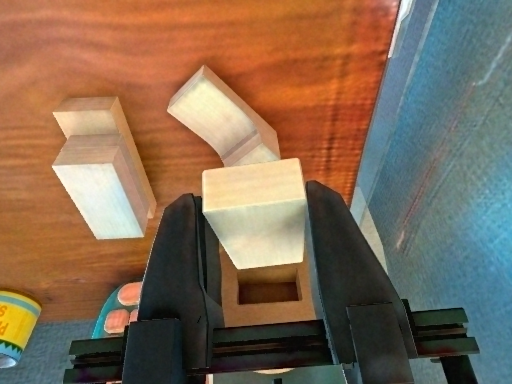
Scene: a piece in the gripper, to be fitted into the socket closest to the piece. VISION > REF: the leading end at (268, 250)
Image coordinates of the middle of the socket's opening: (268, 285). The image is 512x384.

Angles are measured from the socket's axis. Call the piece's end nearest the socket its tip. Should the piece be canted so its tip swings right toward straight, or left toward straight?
Left

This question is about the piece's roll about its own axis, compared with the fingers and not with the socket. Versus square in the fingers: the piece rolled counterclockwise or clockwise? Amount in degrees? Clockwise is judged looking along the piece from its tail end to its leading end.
Counterclockwise, 1.0 deg

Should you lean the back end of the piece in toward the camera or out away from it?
away

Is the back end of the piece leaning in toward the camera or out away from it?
toward

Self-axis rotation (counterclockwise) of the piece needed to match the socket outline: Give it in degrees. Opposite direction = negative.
-0.5
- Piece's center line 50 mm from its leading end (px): (256, 201)
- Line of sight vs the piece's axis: 18.6 deg
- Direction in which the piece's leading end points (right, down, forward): [0.11, 0.48, 0.87]
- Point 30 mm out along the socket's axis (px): (268, 254)
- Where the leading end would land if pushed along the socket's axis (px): (268, 285)
